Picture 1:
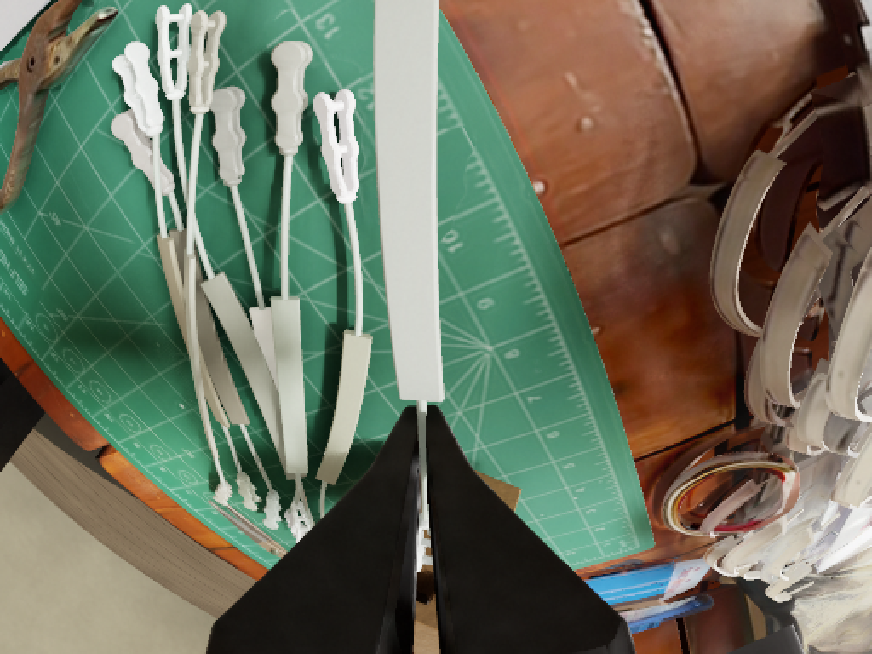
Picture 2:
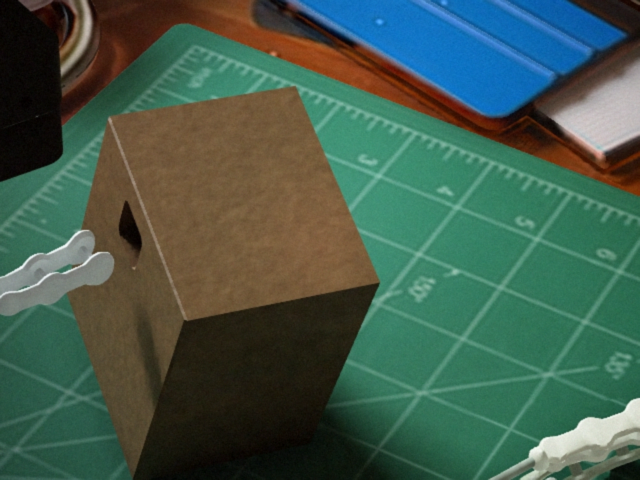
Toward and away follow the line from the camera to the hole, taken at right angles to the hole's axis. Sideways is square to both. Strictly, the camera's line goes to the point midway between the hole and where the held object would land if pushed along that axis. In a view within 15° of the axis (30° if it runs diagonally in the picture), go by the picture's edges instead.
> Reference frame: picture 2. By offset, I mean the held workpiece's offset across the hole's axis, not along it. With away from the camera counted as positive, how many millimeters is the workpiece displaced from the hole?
5.8 mm
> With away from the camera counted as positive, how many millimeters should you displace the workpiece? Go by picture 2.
-5.8 mm
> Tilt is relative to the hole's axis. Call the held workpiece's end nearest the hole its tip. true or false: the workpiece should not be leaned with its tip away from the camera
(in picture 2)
true
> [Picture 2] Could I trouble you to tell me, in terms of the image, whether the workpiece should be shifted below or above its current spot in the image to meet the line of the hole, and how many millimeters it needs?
Above, 2.7 mm
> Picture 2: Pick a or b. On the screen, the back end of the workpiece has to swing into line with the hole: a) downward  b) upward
b
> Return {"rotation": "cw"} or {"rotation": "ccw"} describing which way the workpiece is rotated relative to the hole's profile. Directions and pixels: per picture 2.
{"rotation": "ccw"}
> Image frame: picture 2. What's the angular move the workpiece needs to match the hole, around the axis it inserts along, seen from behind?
10.6 degrees clockwise
